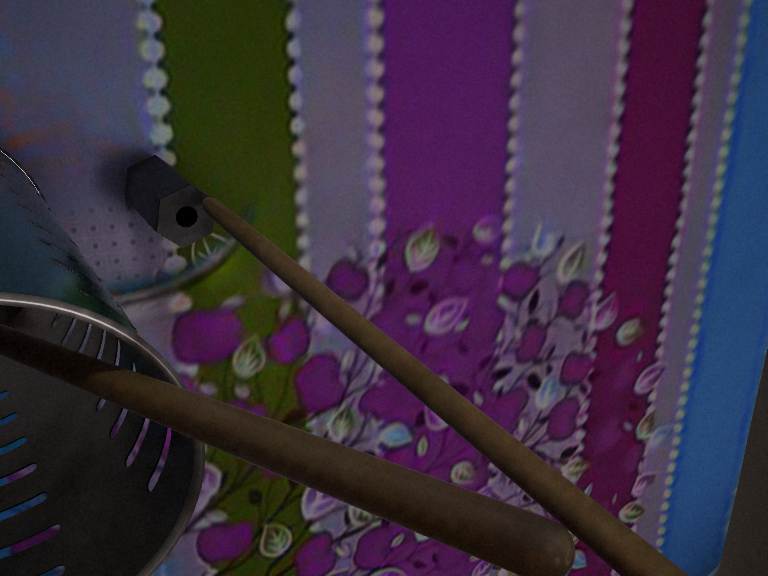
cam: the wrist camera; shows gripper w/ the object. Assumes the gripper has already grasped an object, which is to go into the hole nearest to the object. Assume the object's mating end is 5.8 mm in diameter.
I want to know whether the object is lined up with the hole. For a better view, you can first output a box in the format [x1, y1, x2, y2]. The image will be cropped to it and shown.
[150, 170, 260, 280]
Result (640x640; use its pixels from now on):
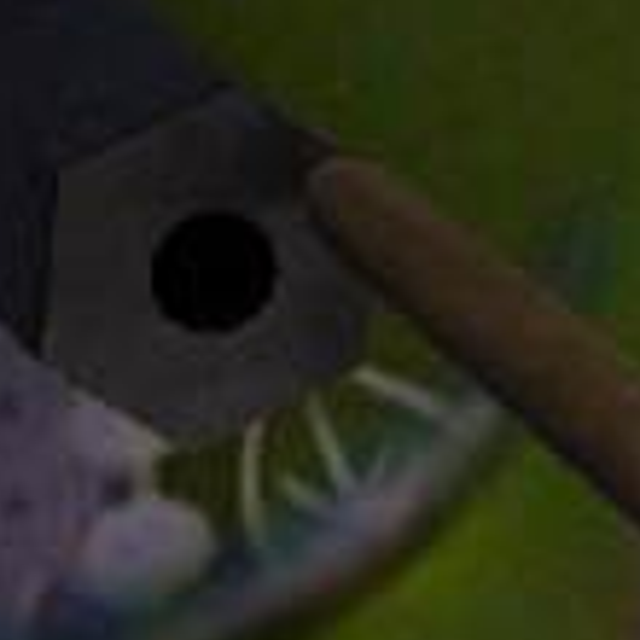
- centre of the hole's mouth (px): [214, 272]
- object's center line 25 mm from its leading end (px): [559, 379]
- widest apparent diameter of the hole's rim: 130 px
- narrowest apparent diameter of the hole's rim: 120 px
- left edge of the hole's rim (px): [150, 283]
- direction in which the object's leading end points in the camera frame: [-0.58, -0.43, 0.70]
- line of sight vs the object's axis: 34 degrees
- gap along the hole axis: 4.4 mm
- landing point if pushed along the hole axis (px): [303, 166]
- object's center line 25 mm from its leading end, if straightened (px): [504, 337]
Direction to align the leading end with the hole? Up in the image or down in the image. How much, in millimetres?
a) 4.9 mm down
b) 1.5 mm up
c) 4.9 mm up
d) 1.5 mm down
a
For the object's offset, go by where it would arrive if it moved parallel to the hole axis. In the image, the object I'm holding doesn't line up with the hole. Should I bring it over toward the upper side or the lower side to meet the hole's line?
lower
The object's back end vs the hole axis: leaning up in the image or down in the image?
down
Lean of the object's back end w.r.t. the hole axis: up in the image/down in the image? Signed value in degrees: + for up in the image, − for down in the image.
-6
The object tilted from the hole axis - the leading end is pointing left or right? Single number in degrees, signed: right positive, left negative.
-6
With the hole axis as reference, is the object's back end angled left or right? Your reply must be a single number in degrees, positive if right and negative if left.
6
